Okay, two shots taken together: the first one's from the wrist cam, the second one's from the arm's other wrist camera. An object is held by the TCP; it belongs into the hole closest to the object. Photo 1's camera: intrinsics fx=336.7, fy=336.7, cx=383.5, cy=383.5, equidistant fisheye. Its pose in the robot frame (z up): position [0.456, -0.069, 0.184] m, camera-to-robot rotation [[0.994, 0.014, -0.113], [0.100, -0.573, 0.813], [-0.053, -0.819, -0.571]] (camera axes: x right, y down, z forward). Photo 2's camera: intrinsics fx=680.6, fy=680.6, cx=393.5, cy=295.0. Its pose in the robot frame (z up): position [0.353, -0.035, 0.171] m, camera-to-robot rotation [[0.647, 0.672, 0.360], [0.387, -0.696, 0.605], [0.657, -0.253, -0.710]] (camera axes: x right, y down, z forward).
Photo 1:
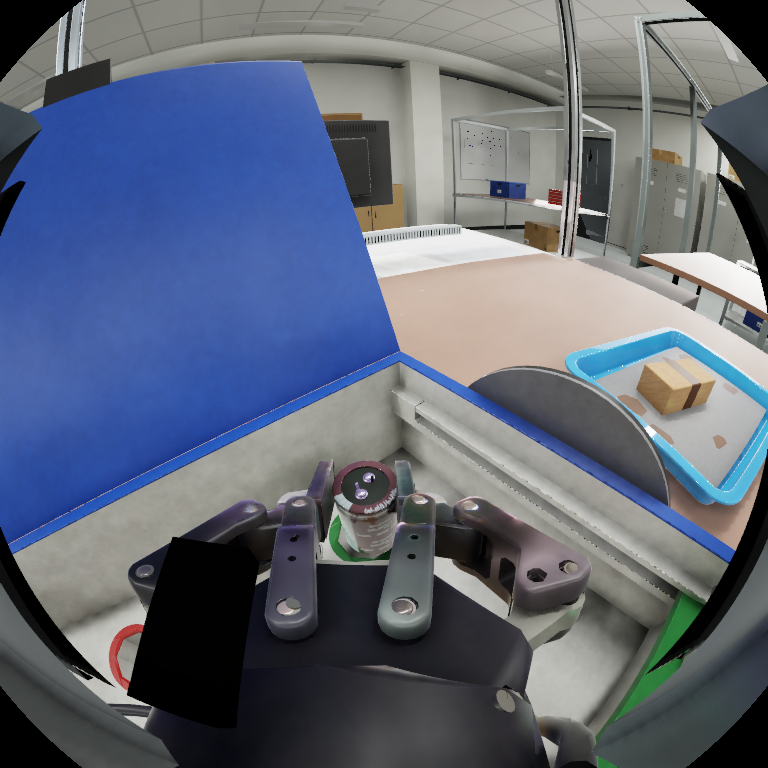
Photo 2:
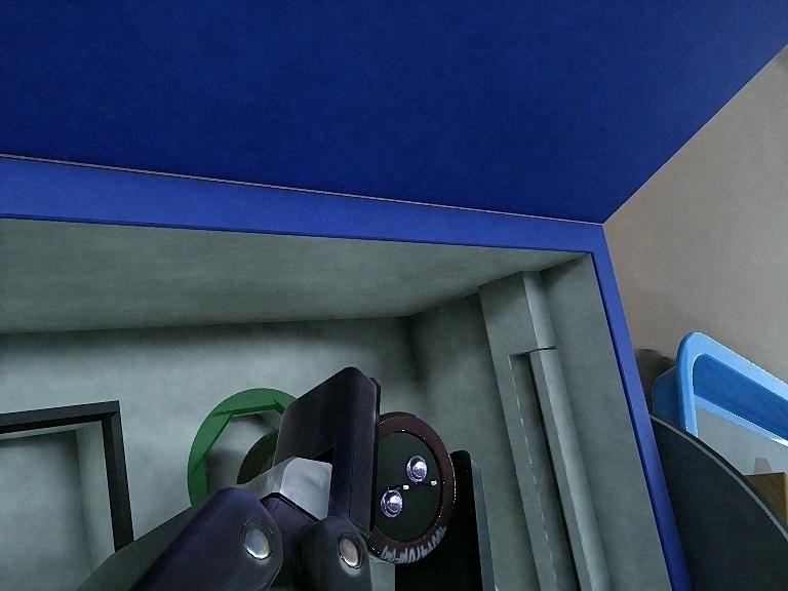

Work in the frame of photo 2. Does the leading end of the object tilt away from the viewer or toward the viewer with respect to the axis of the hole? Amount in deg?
1.0° away
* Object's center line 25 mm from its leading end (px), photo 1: (368, 509)

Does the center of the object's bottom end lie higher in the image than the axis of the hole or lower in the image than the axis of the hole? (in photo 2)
Lower

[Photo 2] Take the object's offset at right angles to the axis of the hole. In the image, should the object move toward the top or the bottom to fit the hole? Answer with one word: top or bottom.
top
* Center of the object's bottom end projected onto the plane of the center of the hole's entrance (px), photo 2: (273, 489)
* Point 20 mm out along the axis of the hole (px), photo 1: (362, 514)
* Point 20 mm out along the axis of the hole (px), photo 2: (309, 465)

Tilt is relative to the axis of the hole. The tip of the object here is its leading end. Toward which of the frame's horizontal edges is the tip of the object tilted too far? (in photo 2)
Toward the top edge

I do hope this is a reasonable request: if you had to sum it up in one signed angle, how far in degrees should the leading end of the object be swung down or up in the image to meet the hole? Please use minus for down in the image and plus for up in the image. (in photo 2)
-2.0°
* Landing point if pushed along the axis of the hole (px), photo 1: (373, 537)
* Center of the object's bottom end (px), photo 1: (372, 531)
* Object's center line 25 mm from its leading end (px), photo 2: (345, 487)
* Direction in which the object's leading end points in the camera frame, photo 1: [0.05, 0.80, 0.60]
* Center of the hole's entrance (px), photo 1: (366, 533)

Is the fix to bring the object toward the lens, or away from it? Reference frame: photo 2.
Toward the lens, 2 mm.

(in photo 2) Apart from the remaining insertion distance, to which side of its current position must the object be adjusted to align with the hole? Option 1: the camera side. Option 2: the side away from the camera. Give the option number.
1
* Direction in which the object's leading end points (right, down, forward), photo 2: [-0.65, 0.22, 0.73]
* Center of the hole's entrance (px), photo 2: (266, 471)
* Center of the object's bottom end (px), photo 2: (287, 488)
